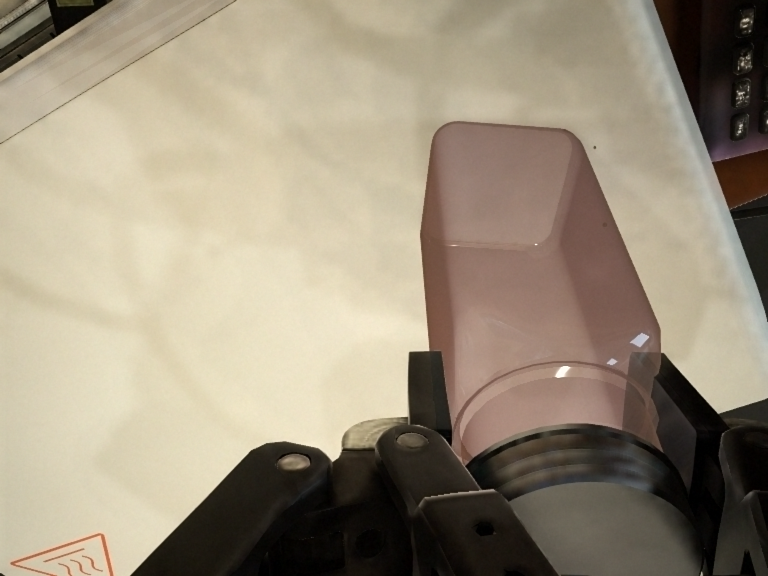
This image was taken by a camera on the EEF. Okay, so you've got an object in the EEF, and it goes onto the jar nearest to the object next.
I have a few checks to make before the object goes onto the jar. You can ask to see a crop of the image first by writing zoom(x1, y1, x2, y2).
zoom(350, 176, 750, 576)
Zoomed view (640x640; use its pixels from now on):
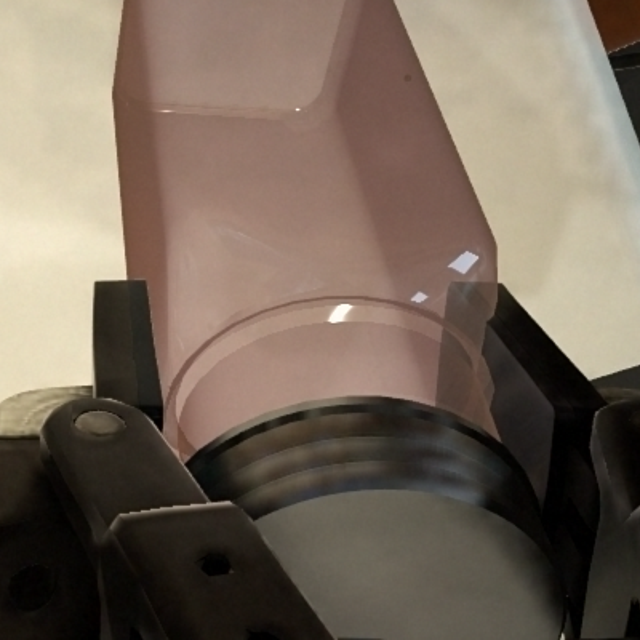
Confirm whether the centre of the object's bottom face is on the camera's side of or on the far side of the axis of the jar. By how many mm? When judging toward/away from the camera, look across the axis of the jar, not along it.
0.5 mm to the far side
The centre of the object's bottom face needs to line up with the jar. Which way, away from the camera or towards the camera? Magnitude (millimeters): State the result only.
0.5 mm towards
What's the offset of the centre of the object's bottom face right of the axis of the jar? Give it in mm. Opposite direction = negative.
-1.8
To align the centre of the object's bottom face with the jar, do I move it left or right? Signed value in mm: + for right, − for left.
1.8
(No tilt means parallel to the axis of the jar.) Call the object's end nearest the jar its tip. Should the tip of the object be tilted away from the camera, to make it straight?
No
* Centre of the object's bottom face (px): [338, 545]
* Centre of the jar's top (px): [347, 500]
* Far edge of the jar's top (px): [362, 591]
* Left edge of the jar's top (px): [187, 521]
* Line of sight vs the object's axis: 48°
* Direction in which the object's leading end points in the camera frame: [0.03, -0.51, 0.86]
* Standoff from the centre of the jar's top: 5.5 mm
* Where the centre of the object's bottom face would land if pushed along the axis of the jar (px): [331, 505]
